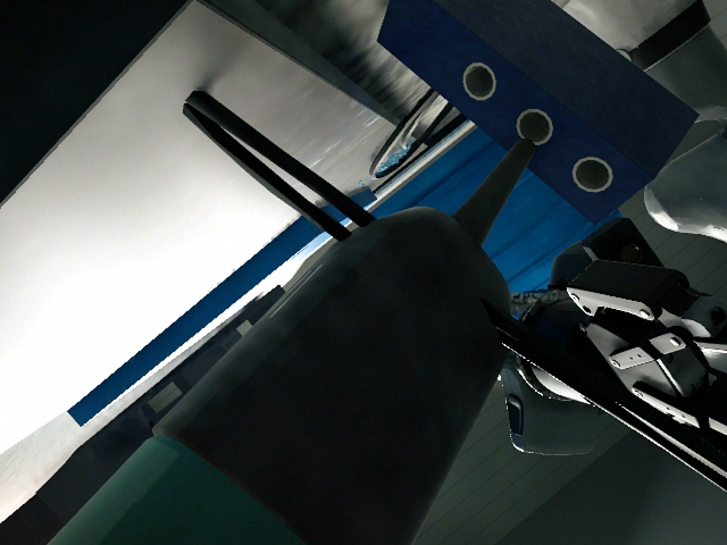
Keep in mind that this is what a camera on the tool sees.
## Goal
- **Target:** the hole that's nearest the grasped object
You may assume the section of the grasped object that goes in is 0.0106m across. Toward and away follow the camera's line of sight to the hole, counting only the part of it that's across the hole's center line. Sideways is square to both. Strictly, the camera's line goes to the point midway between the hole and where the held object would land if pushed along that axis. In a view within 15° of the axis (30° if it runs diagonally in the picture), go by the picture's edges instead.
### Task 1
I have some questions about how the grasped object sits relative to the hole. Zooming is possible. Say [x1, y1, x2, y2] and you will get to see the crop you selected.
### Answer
[440, 80, 560, 200]
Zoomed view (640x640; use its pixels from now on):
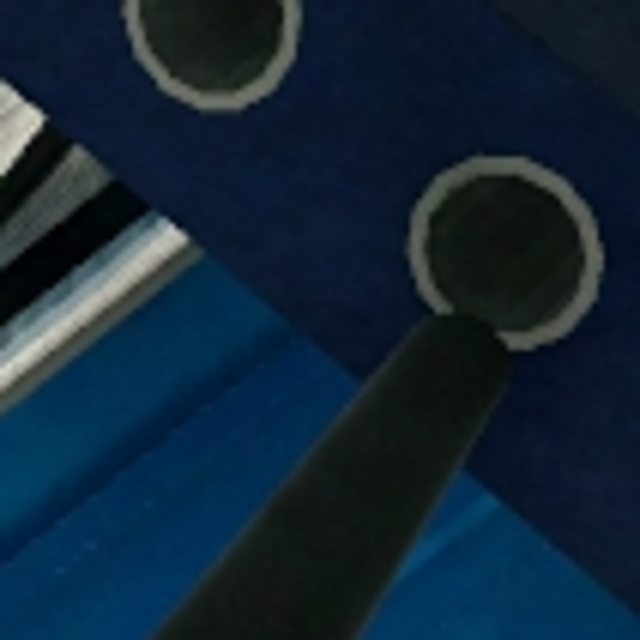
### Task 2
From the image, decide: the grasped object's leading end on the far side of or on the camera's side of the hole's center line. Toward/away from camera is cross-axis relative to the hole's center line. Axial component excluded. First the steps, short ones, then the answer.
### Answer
Leading end at x=455, y=362, hole at x=503, y=254
Gap along the axis ≈ 3.2 mm
Pushed straight in, it lands at x=477, y=342
Its miss has a component of 79.1 px away from the camera
Scale that way ≈ 13.4 px/mm
Offset = 79.1 / 13.4 = 5.9 mm
So: Far side
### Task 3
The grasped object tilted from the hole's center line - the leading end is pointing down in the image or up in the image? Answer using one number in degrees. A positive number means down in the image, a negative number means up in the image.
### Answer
-7
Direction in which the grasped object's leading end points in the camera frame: [0.54, -0.64, 0.55]
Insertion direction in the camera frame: [0.64, -0.57, 0.51]
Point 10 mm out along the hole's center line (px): x=432, y=317
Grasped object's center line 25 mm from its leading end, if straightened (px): x=270, y=533
